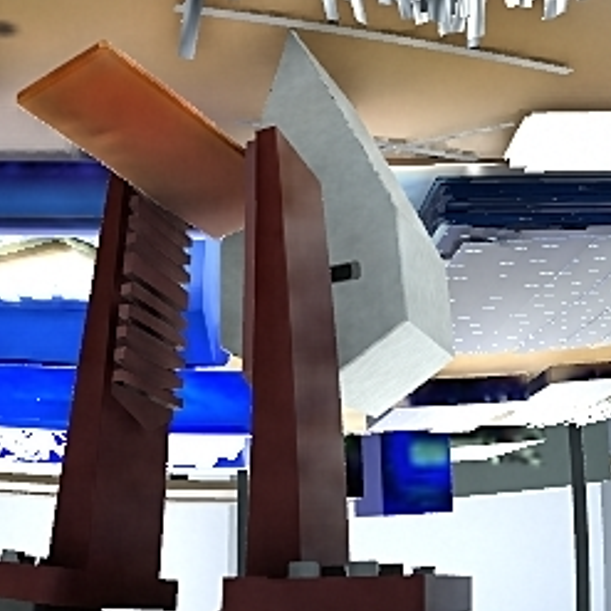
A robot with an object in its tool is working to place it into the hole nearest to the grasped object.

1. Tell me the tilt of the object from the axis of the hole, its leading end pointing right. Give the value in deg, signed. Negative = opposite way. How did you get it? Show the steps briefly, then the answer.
Leading end at (260, 217)
50 mm back along its center line: (117, 114)
If it were straight, that would be at (118, 112)
The difference has a component of 1.7 px left
At about 5.25 px/mm, that's 1.7 / 5.25 = 0.3 mm
Its tail end leans asin(0.3 / 50) = 0° that way
So: 0

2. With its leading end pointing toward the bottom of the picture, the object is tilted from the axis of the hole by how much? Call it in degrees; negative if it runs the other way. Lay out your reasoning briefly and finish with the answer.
Leading end at (260, 217)
50 mm back along its center line: (117, 114)
If it were straight, that would be at (118, 112)
The difference has a component of 1.3 px toward the bottom of the picture
At about 5.19 px/mm, that's 1.3 / 5.19 = 0.3 mm
Its tail end leans asin(0.3 / 50) = 0° that way
So: 0

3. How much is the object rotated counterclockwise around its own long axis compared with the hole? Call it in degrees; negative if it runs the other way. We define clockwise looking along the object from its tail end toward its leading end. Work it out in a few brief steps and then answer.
Across its leading end, its midline runs from (214, 236) to (307, 197)
Matched to the hole, that would run from (214, 228) to (309, 206)
So it's rolled about 10° counterclockwise
So: 10

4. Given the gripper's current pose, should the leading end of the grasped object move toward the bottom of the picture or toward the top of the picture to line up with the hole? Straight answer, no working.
down
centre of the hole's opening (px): (306, 279)
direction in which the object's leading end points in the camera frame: [0.56, 0.35, 0.75]
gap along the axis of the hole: 32.2 mm
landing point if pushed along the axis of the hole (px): (319, 261)
